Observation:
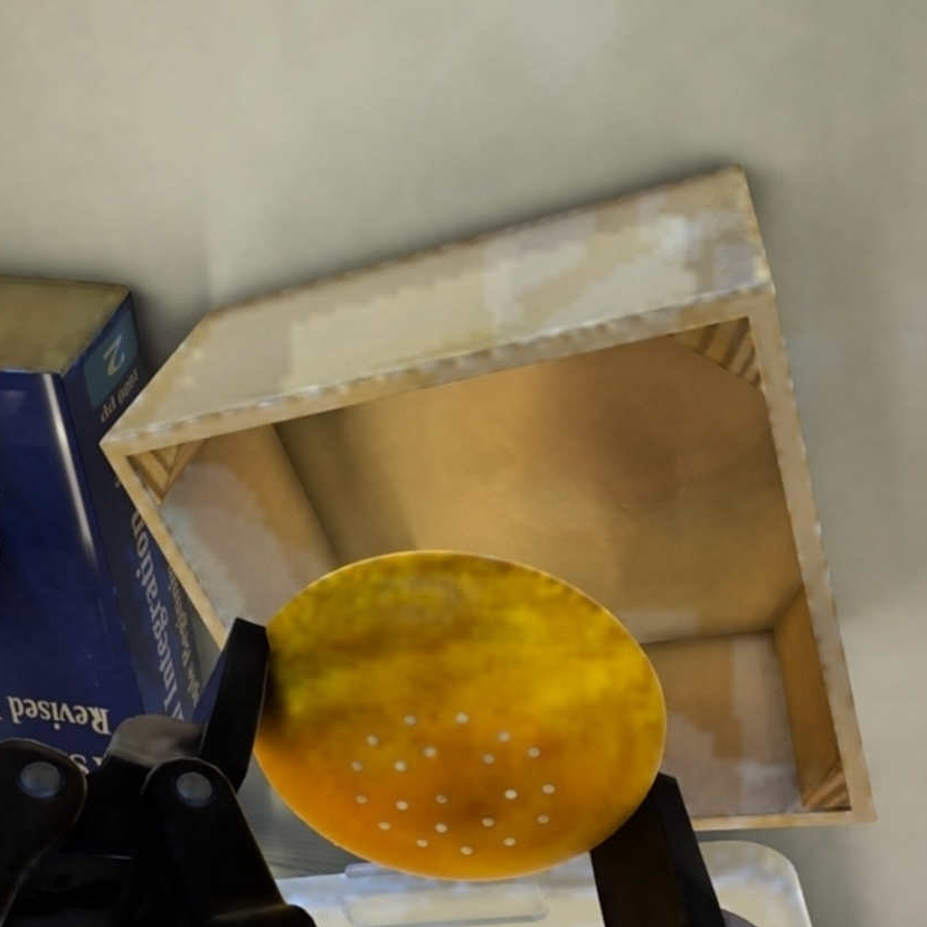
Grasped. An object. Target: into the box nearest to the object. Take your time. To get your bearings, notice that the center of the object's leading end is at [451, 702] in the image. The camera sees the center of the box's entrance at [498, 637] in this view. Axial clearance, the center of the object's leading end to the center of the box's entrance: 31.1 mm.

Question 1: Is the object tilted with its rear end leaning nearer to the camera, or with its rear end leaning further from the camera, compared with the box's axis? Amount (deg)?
1 degree nearer

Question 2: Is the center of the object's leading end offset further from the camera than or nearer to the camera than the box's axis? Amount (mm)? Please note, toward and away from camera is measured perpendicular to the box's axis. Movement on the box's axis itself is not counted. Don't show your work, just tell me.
11.7 mm nearer

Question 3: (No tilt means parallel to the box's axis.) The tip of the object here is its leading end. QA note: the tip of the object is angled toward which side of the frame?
Left

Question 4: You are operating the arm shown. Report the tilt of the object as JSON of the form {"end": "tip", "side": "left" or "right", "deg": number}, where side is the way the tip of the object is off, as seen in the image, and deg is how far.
{"end": "tip", "side": "left", "deg": 5}

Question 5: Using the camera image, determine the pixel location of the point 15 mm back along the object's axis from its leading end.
[444, 769]

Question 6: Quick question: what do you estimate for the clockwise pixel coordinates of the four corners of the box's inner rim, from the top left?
[125, 454], [749, 310], [853, 812], [345, 836]

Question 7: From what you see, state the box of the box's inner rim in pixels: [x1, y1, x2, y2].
[125, 310, 853, 836]

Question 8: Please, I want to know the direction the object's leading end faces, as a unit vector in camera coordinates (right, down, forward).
[0.14, -0.54, 0.83]

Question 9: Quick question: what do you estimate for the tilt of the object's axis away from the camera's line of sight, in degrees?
47

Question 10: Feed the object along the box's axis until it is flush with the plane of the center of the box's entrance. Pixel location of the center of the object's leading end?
[475, 590]

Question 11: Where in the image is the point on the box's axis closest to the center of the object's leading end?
[478, 752]

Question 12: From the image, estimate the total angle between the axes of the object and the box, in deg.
5
